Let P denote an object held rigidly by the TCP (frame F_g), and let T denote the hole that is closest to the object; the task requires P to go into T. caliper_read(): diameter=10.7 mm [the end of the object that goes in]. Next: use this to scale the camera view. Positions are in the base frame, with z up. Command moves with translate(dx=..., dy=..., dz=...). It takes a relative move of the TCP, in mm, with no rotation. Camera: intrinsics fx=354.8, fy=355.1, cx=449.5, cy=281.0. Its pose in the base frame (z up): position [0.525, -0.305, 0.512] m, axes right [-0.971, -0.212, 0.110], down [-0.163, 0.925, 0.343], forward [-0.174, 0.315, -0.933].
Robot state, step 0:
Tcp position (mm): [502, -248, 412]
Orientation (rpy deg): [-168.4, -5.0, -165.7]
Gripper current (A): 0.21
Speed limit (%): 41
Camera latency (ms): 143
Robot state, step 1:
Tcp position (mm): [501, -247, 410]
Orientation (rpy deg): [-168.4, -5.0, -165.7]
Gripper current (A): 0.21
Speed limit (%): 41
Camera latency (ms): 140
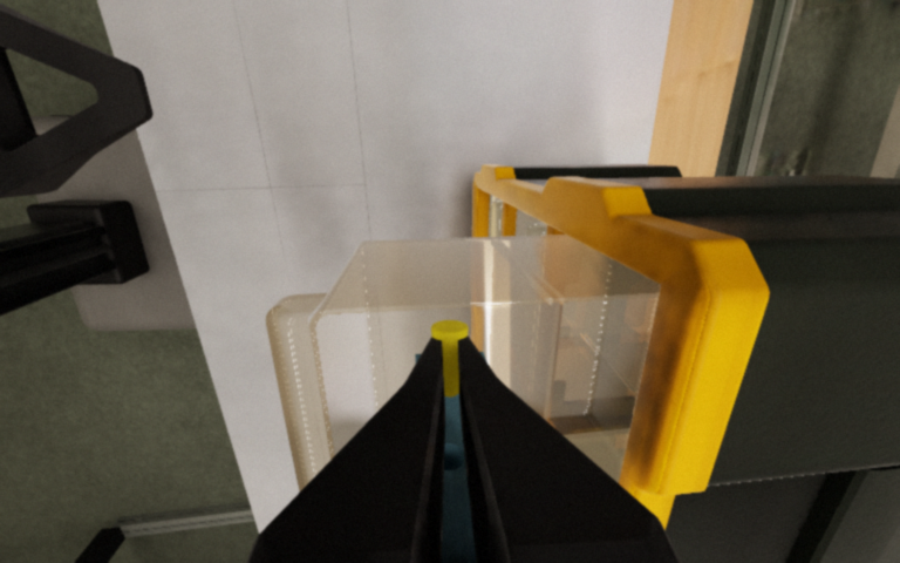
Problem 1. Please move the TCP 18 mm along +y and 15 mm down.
translate(dx=0, dy=18, dz=-15)
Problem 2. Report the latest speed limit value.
41%
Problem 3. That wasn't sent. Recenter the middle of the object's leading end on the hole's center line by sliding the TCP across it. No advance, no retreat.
translate(dx=0, dy=0, dz=0)
